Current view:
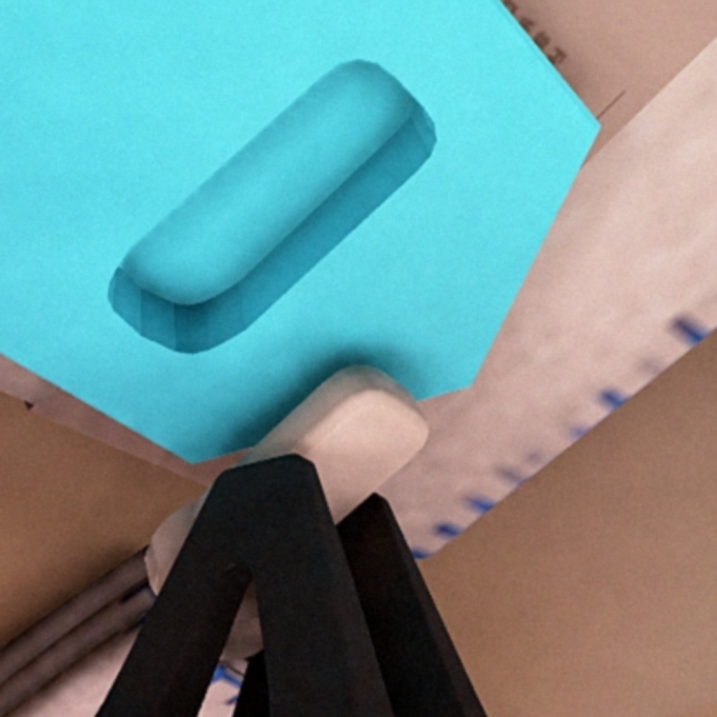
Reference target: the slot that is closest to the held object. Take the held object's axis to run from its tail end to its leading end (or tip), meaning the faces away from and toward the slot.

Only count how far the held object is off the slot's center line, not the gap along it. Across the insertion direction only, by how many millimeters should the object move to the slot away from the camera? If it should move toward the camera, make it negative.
-39.5 mm

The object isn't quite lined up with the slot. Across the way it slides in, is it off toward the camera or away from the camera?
away

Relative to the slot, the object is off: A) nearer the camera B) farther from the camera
B

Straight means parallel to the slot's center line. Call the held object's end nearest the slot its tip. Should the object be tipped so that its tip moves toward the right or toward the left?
Its tip should move toward the right.

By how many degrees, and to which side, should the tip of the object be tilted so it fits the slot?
8° to the right
